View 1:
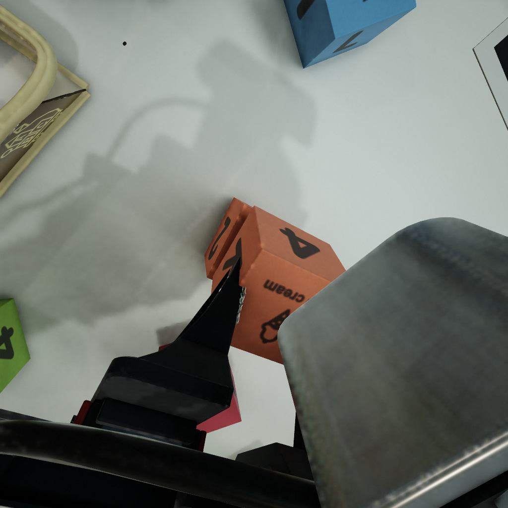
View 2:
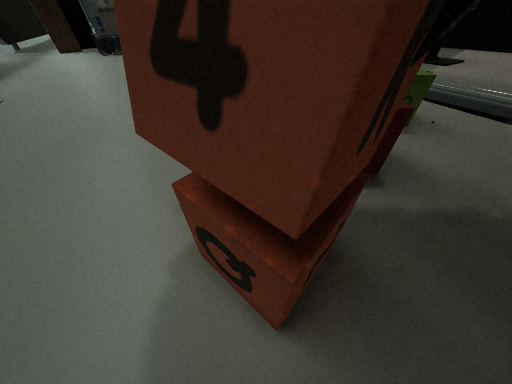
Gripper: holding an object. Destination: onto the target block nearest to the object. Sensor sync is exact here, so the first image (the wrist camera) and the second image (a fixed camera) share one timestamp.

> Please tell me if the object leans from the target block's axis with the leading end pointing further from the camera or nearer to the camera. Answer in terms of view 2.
nearer
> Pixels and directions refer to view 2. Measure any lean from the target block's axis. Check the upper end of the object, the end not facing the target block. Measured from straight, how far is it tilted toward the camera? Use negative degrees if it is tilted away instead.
-11.9°
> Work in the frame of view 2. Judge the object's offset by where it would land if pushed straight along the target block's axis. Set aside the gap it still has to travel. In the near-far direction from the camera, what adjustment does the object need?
Move it farther from the camera.
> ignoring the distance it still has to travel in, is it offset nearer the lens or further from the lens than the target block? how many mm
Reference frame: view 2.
nearer the lens, 1.8 mm
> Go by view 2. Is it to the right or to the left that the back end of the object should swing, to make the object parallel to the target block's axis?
left
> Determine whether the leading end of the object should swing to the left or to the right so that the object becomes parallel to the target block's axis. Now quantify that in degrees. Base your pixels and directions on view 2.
right, 9.1°
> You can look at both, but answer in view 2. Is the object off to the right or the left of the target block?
It's off to the left.
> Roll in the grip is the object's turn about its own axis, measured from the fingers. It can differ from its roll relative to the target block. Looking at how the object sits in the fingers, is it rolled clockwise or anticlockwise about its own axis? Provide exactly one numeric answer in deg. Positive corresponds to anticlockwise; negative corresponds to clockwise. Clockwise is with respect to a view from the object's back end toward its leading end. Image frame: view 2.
+0.3
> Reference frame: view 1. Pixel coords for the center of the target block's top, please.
(261, 258)
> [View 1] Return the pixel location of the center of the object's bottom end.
(270, 260)
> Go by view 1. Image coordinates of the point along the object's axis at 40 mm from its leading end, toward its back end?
(279, 304)
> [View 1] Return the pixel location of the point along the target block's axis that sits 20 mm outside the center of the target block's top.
(268, 268)
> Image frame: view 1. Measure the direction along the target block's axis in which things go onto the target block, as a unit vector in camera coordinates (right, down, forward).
[-0.19, -0.27, 0.95]
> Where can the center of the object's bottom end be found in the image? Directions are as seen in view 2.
(263, 151)
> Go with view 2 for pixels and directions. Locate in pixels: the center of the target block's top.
(272, 179)
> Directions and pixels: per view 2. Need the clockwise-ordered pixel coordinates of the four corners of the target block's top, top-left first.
(168, 183), (262, 132), (371, 174), (294, 286)
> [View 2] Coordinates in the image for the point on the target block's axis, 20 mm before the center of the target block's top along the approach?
(276, 122)
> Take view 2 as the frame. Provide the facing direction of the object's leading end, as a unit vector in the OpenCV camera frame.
[-0.17, 0.83, 0.53]
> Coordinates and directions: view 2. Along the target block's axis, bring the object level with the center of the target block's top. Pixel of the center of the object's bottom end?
(262, 182)
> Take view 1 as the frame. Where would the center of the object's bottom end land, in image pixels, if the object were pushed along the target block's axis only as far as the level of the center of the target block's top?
(265, 254)
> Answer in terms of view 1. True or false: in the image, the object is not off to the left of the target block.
True
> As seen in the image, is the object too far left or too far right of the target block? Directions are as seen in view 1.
Too far right
